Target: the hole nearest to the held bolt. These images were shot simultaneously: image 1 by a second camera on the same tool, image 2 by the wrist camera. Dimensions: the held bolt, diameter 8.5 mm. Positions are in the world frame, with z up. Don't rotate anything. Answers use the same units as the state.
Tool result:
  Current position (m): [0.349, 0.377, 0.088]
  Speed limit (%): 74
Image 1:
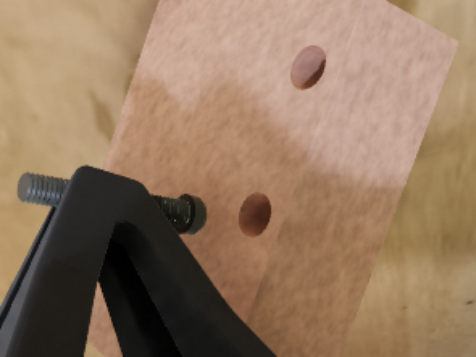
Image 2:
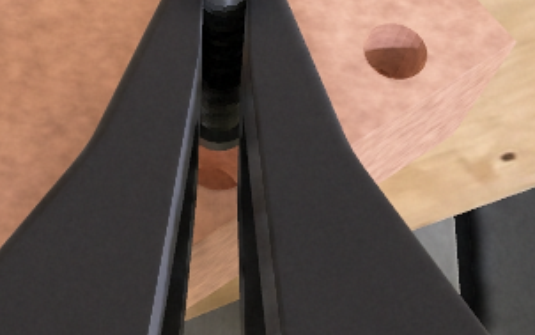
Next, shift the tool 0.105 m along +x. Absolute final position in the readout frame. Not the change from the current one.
[0.454, 0.377, 0.088]
